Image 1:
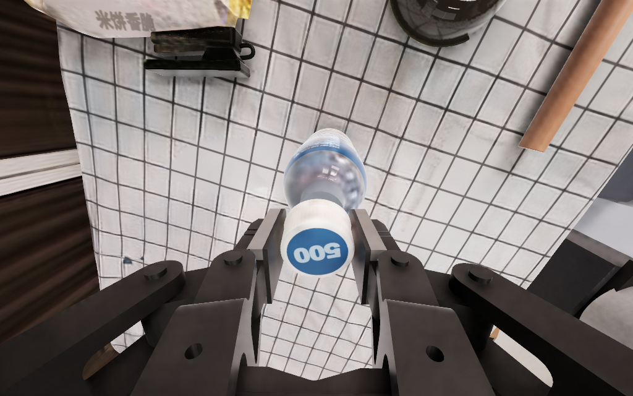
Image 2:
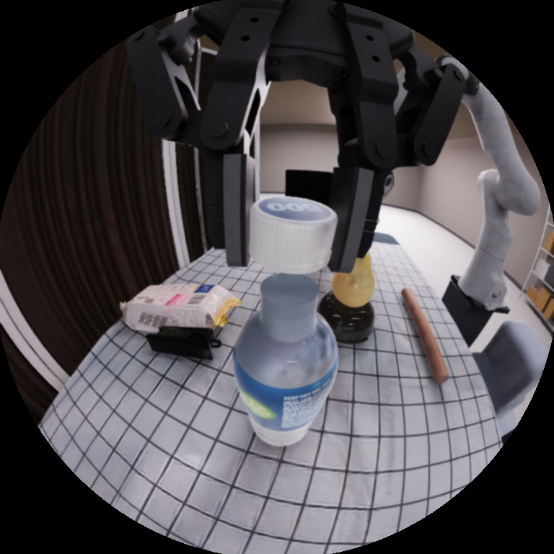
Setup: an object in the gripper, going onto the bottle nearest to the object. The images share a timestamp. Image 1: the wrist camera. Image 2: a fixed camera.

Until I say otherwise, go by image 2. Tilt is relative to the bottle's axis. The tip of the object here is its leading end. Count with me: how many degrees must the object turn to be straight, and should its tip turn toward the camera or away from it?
7 degrees, toward the camera.
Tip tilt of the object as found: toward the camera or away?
As found, the tip is tilted 7° away from the camera.
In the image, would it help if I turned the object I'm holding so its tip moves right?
Yes
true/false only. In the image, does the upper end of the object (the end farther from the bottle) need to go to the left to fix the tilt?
true
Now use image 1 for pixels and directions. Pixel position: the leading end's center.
(317, 227)
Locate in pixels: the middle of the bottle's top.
(320, 213)
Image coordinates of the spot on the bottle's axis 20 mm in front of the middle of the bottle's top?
(318, 231)
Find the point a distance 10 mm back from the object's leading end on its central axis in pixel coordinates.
(317, 241)
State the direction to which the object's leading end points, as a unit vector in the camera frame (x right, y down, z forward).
[0.01, -0.47, 0.88]
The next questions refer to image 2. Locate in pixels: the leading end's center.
(289, 249)
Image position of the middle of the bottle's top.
(289, 287)
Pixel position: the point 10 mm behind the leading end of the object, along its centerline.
(292, 225)
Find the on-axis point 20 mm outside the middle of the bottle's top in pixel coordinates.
(291, 242)
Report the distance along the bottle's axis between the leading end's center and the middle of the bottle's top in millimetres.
17.1 mm
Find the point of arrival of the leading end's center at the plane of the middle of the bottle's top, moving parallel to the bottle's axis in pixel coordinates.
(288, 286)
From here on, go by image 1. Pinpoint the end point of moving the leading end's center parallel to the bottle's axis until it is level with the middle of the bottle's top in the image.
(319, 212)
